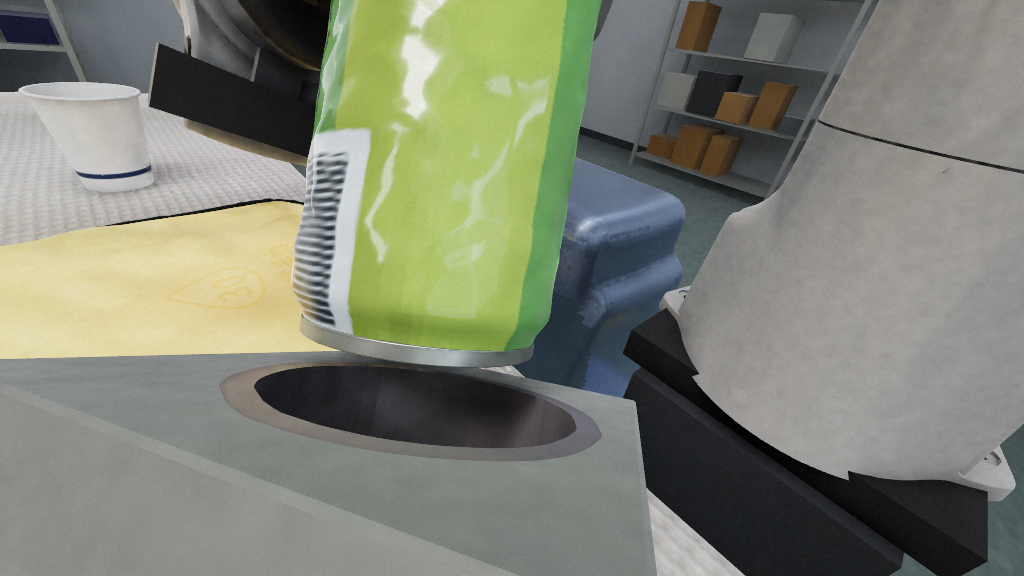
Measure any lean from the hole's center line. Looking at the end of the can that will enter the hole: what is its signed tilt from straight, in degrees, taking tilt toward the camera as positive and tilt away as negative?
-7°
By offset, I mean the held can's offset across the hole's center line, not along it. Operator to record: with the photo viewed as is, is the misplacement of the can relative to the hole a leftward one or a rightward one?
Leftward
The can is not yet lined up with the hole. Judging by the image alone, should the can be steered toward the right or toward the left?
Toward the right
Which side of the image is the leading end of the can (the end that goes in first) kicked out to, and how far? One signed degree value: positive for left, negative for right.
-2°
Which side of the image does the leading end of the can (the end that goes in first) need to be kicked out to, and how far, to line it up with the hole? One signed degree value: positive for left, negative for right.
2°
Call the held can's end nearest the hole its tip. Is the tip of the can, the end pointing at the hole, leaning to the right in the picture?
Yes
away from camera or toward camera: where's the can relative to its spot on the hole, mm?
away from camera, 15 mm
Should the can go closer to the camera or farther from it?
Closer
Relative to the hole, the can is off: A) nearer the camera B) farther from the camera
B
